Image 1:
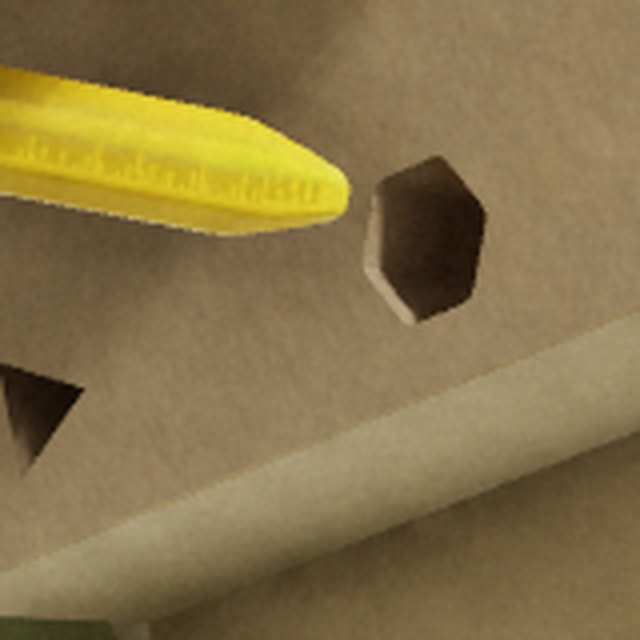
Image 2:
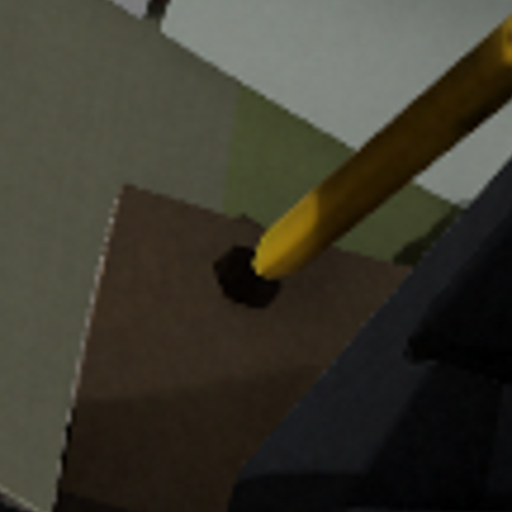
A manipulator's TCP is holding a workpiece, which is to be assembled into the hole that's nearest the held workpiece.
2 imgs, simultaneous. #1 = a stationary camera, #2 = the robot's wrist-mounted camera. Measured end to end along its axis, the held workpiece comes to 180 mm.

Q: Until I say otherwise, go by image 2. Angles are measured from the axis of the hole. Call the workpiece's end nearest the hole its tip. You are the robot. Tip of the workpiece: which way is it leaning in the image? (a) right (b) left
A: b

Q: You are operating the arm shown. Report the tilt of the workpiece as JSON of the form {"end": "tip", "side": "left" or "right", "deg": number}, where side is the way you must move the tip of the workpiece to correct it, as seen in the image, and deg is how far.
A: {"end": "tip", "side": "right", "deg": 13}

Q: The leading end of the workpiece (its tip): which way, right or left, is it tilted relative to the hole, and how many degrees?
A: Left, 13°

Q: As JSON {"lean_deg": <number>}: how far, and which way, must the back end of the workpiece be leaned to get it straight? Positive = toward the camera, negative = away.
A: {"lean_deg": -5}

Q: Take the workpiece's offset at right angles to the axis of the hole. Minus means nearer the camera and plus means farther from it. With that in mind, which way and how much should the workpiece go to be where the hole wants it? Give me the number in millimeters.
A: +2.4 mm

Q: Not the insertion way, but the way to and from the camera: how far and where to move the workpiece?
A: 2.4 mm farther from the camera

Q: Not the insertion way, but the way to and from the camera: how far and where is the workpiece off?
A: 2.4 mm too close to the camera

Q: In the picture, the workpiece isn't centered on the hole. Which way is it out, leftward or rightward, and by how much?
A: Rightward, 1.4 mm

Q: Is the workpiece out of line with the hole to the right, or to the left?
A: right
